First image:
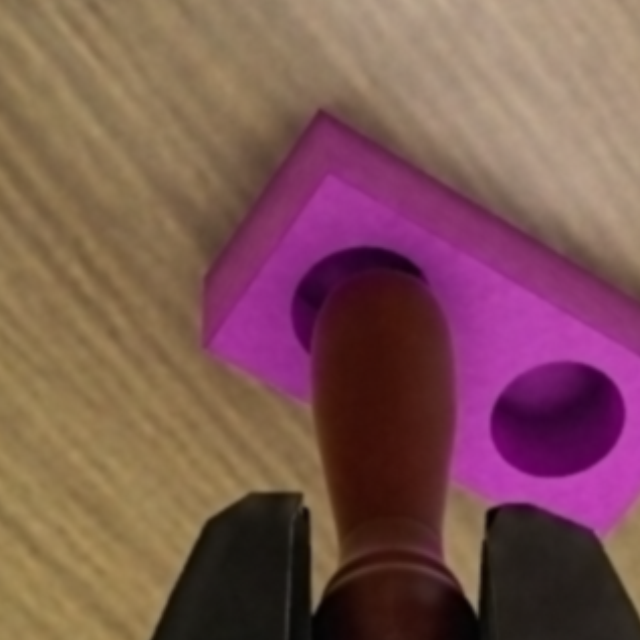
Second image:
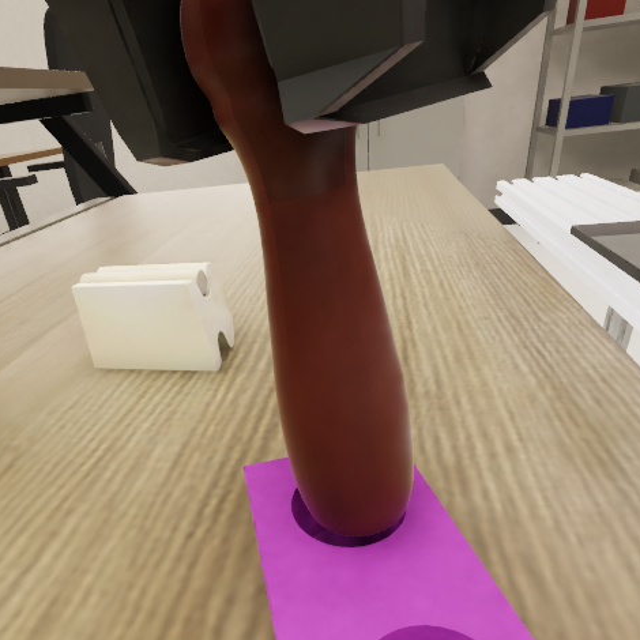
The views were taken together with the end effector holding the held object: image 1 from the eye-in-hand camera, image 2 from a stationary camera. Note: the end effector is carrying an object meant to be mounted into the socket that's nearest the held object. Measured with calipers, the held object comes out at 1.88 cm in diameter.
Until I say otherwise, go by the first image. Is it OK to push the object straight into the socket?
No. Swing the object's tail end 4° right and 4° closer to the camera, pivoting on its leading end. Shift the object 2.2 mm left. Then push it straight in.
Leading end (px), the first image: (381, 318)
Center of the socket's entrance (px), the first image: (363, 311)
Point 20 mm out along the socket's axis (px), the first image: (374, 385)
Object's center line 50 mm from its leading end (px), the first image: (391, 563)
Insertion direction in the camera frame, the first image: [-0.10, -0.50, 0.86]
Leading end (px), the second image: (358, 498)
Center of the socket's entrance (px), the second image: (347, 501)
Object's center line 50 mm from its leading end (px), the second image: (302, 177)
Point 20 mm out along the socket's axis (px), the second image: (343, 403)
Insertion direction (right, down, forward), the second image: [0.11, 0.85, 0.52]
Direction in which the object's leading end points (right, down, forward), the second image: [0.21, 0.83, 0.52]
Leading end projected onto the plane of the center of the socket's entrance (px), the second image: (358, 507)
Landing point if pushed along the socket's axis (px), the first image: (380, 311)
